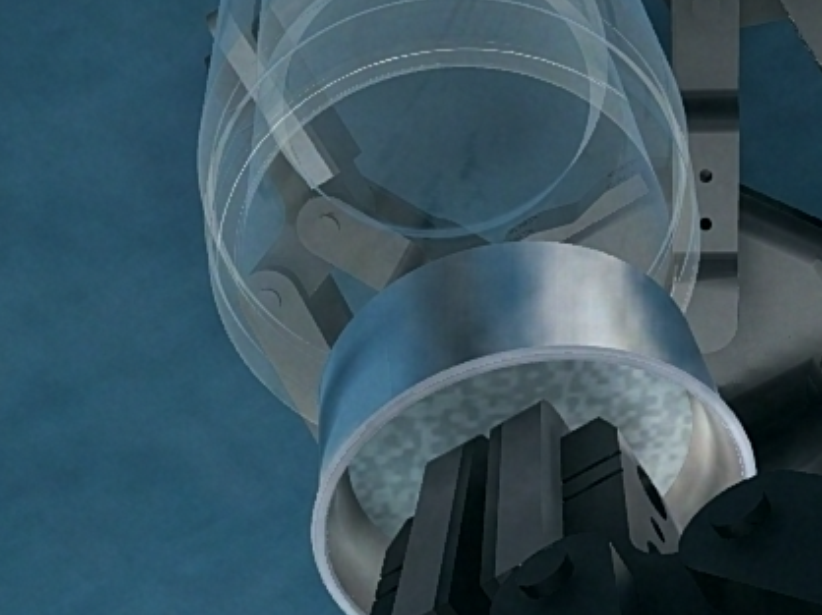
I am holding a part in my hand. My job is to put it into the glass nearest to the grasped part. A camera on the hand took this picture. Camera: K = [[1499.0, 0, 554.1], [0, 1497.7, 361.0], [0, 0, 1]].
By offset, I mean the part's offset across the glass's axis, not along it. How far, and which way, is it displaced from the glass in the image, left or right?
4 mm right

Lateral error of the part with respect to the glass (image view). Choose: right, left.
Right

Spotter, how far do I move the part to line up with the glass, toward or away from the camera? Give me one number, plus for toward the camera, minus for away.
+12 mm

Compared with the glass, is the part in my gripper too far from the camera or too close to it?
It's too far from the camera.

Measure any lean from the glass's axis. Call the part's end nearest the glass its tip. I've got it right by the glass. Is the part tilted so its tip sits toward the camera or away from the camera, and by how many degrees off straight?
Tip toward the camera, 5°

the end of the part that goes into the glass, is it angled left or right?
left

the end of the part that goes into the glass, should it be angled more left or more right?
right
